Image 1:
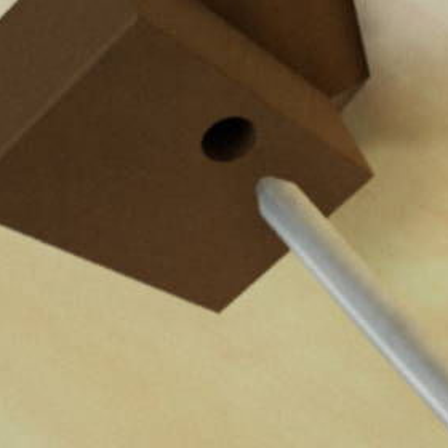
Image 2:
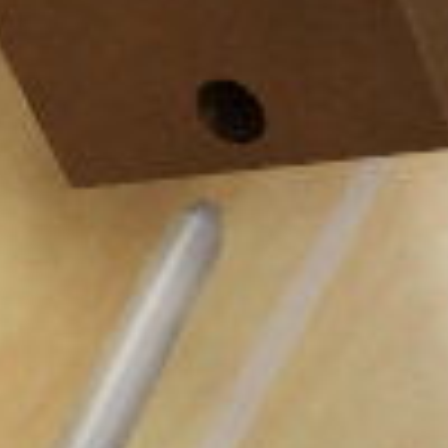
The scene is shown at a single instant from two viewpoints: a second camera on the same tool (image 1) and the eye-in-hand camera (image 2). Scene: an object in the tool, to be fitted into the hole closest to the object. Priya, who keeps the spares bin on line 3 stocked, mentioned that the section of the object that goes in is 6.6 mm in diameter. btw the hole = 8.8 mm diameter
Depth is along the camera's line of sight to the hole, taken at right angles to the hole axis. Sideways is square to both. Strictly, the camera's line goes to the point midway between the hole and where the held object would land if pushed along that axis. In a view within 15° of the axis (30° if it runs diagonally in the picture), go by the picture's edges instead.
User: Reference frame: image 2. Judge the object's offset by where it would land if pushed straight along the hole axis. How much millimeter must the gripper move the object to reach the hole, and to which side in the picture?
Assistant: 4.5 mm to the left
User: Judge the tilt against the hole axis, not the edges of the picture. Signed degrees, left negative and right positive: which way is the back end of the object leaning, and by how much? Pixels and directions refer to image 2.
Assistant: +7°
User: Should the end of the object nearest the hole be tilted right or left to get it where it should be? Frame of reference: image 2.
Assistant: right
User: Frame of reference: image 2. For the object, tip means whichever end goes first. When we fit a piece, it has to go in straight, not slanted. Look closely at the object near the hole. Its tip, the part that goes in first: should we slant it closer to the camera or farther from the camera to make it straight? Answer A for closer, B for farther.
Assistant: B
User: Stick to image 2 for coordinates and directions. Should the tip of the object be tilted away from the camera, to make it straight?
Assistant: Yes
